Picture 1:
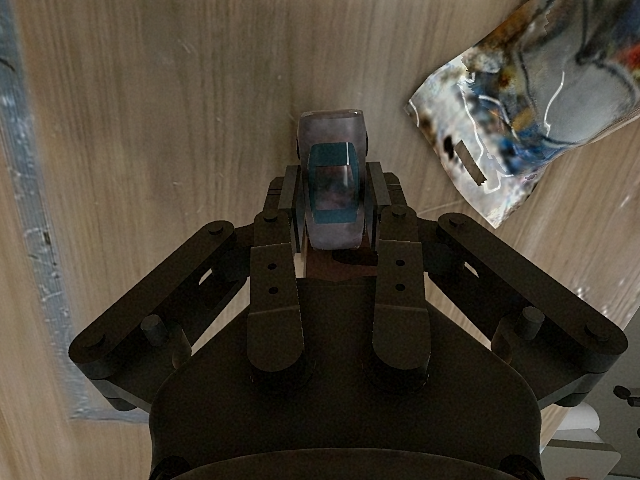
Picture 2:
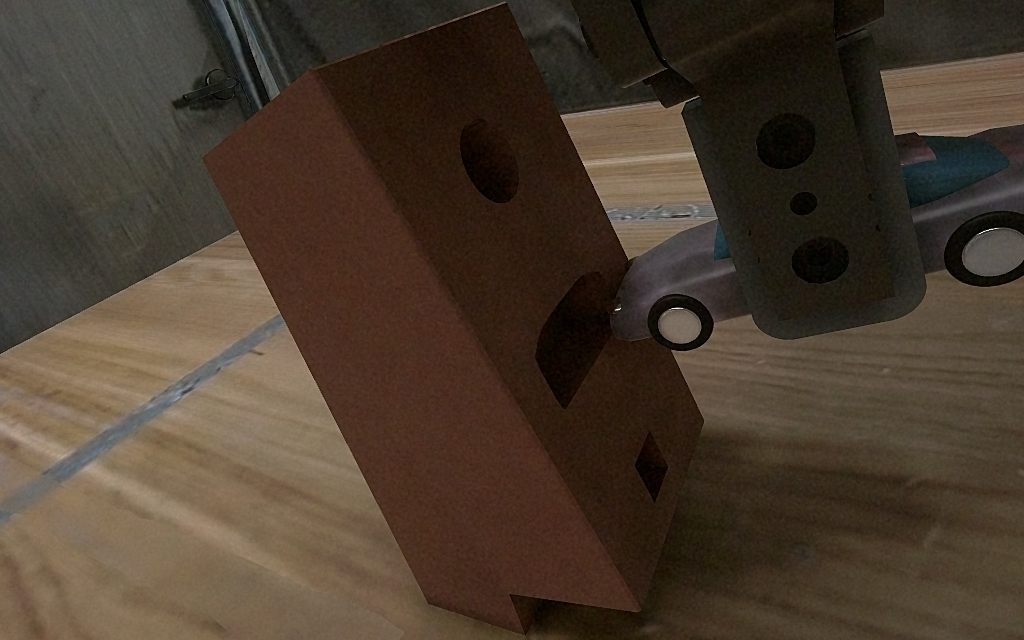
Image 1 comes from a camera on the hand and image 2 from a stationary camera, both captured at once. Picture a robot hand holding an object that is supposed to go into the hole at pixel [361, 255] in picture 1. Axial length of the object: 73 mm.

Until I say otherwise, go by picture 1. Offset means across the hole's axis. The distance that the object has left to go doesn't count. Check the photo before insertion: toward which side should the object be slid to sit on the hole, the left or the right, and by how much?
The right, 13.6 mm
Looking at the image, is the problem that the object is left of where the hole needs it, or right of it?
It's left of it.
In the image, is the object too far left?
Yes
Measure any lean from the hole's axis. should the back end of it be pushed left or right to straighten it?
right
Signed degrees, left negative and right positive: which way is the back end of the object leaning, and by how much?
-9°
